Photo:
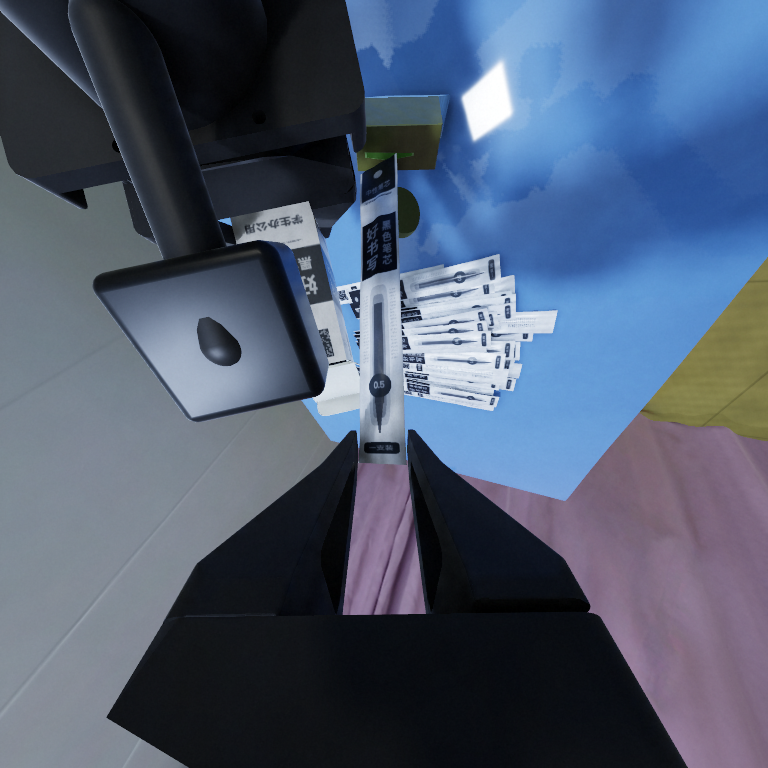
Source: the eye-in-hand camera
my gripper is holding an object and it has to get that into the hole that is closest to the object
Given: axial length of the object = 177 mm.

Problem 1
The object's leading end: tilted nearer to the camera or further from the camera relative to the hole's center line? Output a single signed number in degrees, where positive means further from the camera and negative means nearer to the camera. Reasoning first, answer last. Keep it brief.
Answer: If it were straight, the object would be seen about 30° from end-on
It's seen about 36° from end-on
Its rear end leans 36 - 30 = 6° further from the camera, so its leading end points nearer to the camera
Final answer: -6
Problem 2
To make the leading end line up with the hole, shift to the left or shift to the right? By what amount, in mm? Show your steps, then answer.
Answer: Leading end at (377, 164), hole at (389, 156)
Gap along the axis ≈ 6.9 mm
Pushed straight in, it lands at (377, 156)
Its miss has a component of 11.6 px to the left
Scale that way ≈ 1.6 px/mm
Offset = 11.6 / 1.6 = 7.2 mm
Final answer: 7.2 mm right
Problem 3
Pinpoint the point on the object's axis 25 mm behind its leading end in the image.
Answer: (378, 197)
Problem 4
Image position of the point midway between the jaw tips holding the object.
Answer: (382, 439)
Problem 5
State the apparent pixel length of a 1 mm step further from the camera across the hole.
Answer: 1.9
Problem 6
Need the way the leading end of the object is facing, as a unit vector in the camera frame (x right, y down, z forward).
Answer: [-0.01, -0.98, 0.21]
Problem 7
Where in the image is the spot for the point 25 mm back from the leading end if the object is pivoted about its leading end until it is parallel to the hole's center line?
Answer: (378, 193)
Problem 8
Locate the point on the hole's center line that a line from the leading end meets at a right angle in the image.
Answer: (389, 163)
